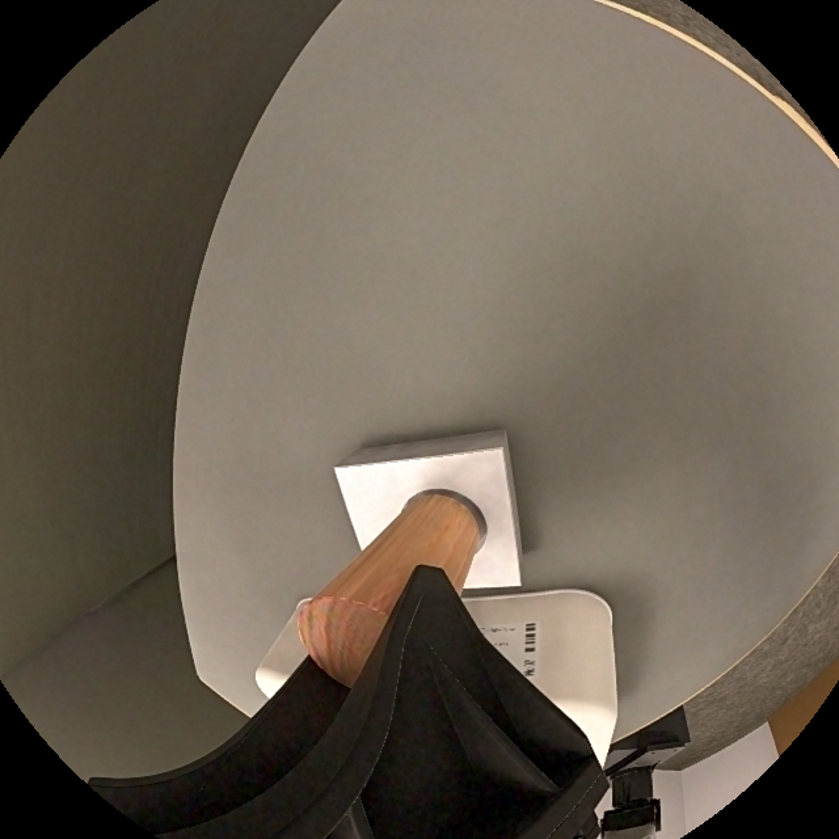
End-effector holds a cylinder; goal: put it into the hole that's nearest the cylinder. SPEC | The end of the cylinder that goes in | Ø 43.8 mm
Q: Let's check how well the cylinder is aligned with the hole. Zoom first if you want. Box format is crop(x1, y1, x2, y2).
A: crop(310, 410, 610, 710)
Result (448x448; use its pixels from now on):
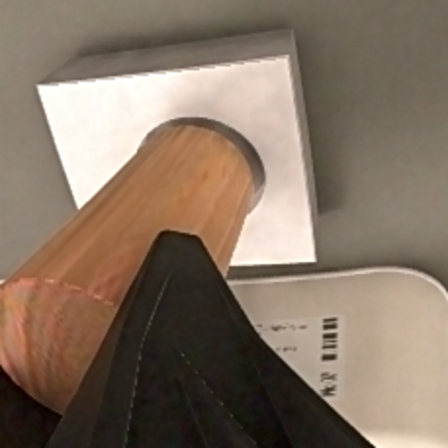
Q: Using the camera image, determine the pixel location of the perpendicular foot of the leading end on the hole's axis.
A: (195, 184)
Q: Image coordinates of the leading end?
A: (192, 183)
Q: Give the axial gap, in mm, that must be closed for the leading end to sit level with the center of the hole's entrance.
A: 5.7 mm
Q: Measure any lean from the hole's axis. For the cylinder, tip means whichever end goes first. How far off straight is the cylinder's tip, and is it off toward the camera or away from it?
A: 7°, away from the camera
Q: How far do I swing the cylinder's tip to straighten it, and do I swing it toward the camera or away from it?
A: 7°, toward the camera
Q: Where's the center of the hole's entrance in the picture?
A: (198, 176)
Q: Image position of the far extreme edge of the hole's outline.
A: (178, 222)
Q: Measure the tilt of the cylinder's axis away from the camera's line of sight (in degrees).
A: 29°
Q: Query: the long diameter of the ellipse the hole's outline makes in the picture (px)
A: 133 px
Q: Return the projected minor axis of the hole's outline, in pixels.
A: 107 px
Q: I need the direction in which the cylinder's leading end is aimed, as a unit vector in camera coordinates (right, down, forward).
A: [0.30, -0.11, 0.95]
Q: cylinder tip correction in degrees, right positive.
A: -4
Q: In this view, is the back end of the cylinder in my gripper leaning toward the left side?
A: Yes
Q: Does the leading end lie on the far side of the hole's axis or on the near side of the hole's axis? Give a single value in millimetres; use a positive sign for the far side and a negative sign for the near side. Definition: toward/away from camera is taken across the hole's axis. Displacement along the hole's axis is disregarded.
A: -0.1
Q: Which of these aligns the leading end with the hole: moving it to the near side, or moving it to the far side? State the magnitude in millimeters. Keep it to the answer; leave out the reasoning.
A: far side, 0.1 mm
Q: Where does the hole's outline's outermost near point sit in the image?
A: (220, 122)
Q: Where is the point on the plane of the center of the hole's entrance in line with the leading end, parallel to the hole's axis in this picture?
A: (195, 174)
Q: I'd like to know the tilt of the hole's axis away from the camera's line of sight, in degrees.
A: 36°
